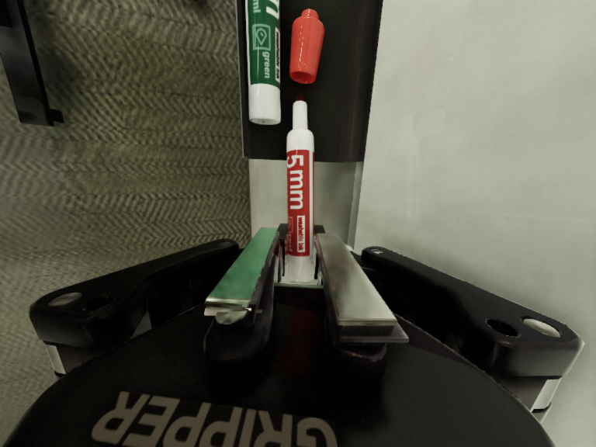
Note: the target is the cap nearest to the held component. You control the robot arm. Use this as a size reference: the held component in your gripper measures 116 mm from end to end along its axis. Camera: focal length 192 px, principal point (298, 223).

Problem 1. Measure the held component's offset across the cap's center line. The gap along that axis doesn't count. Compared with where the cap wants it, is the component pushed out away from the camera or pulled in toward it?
Pushed out

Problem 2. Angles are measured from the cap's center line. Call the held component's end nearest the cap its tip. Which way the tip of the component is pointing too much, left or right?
It points too much to the left.

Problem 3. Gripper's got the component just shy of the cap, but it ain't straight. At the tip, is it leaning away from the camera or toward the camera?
Away

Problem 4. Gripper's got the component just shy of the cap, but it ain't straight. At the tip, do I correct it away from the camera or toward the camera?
Toward

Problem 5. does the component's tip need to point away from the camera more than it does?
no
